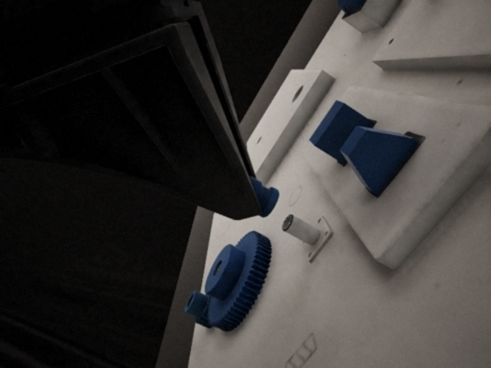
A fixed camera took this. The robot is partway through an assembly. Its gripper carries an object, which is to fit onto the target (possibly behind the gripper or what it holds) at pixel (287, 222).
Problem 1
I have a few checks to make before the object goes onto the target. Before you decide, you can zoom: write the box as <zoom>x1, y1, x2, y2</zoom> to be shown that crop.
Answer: <zoom>220, 170, 320, 270</zoom>
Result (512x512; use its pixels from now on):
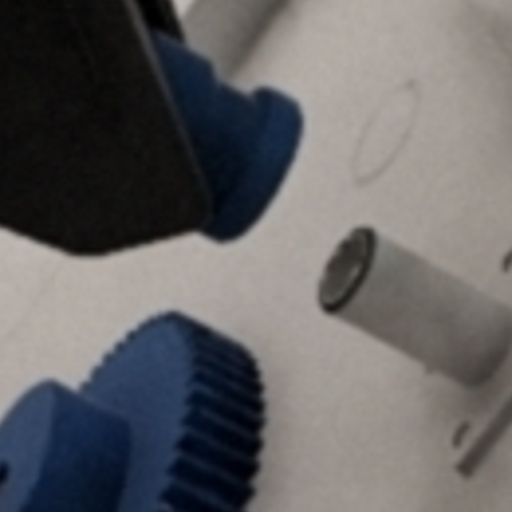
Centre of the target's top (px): x=343, y=267
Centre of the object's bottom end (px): x=260, y=172
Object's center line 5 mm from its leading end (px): x=212, y=146
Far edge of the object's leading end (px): x=238, y=162
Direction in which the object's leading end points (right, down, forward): [0.86, 0.47, 0.21]
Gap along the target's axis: 10 mm
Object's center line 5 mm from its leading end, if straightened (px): x=212, y=146
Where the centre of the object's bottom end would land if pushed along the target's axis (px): x=355, y=225

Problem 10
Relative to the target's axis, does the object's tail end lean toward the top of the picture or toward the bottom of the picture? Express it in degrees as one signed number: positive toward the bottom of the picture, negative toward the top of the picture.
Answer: 1

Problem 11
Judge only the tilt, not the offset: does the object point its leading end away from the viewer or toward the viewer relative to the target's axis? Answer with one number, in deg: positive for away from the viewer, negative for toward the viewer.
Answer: 1

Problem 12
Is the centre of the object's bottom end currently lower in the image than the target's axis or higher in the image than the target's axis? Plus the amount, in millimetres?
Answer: 4 mm higher

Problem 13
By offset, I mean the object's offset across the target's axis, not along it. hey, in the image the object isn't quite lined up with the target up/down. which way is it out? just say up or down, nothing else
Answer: up

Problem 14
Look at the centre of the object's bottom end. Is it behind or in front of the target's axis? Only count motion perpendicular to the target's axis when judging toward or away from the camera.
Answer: Behind

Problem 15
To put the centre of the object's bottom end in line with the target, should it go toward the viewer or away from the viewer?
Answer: Toward
